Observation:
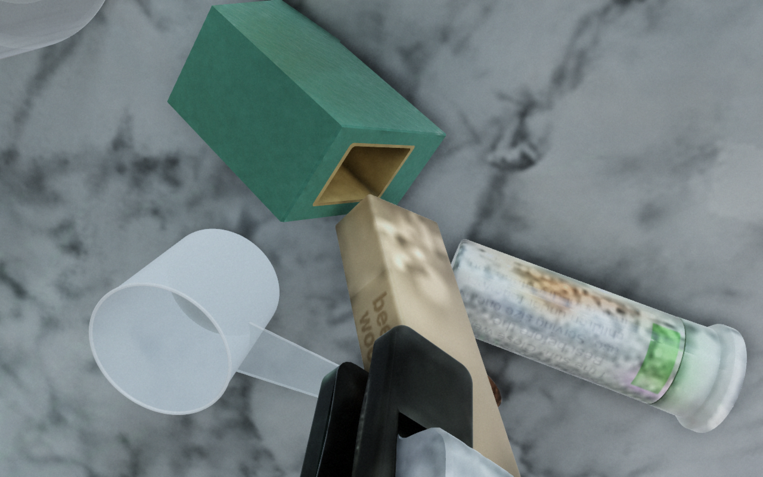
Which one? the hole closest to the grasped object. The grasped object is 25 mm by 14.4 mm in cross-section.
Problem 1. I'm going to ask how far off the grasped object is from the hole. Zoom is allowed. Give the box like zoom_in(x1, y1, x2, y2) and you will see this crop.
zoom_in(260, 80, 570, 390)
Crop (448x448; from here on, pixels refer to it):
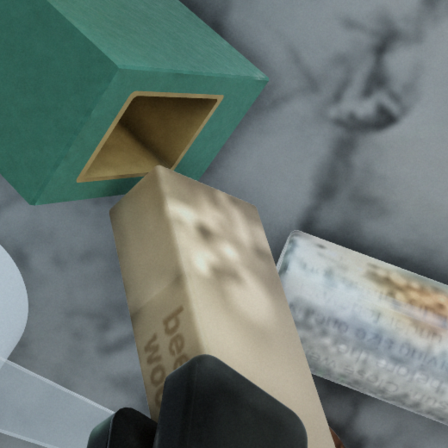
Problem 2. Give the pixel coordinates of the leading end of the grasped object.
(183, 207)
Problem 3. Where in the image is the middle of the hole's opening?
(154, 136)
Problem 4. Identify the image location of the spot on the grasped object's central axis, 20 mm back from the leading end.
(207, 297)
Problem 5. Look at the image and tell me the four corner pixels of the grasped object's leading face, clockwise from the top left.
(106, 209), (157, 161), (257, 204), (206, 246)
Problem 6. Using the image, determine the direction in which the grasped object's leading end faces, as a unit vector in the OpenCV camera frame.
[-0.20, -0.78, 0.59]
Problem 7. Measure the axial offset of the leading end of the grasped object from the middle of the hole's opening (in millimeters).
9
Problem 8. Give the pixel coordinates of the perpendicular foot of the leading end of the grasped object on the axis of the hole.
(187, 168)
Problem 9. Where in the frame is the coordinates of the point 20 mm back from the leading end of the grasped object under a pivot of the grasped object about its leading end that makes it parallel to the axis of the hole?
(260, 281)
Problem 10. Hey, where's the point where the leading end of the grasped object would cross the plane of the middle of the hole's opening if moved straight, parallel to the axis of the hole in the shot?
(152, 176)
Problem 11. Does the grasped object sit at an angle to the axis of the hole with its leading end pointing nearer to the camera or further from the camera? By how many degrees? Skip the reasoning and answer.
22° further
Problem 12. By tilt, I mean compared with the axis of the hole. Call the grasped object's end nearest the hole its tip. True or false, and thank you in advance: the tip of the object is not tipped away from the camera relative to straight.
False
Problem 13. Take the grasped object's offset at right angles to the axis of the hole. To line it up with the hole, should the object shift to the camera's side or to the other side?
the camera's side
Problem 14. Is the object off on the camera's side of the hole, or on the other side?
the other side
